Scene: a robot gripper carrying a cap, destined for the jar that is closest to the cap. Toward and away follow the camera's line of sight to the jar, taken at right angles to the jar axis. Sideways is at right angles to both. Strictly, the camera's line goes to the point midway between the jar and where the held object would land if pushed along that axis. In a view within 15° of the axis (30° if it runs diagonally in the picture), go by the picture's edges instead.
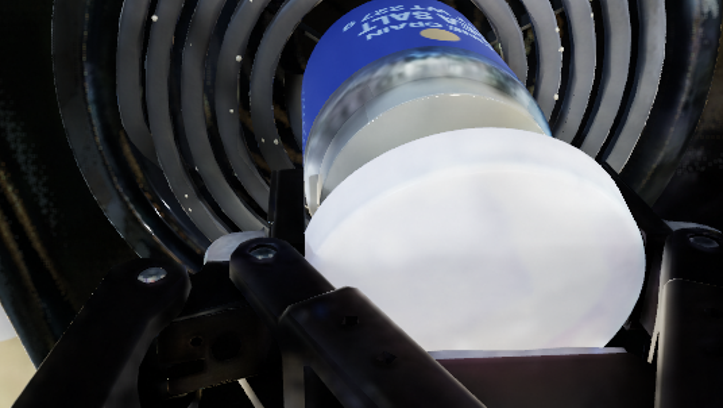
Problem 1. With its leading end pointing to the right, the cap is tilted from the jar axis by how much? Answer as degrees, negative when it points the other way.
+4

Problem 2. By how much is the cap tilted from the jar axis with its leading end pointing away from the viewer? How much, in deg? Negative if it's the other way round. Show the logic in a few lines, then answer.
If it were straight, the cap would be seen about 36° from end-on
It's seen about 46° from end-on
Its back end leans 46 - 36 = 10° away from the viewer, so its leading end points toward the viewer
=> -10

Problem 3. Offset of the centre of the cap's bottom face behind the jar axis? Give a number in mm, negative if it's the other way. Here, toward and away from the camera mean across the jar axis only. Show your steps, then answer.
Leading end at [460, 262], jar at [441, 210]
Gap along the axis ≈ 25.6 mm
Pushed straight on, it lands at [435, 202]
Its miss has a component of 9.8 px toward the viewer
Scale that way ≈ 3.64 px/mm
Offset = 9.8 / 3.64 = 2.7 mm
=> -2.7
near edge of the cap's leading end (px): [406, 138]
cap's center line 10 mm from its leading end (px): [470, 298]
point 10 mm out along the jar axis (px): [450, 231]
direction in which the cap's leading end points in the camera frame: [-0.04, -0.59, 0.81]
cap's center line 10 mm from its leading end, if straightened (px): [471, 291]
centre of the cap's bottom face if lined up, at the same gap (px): [466, 271]
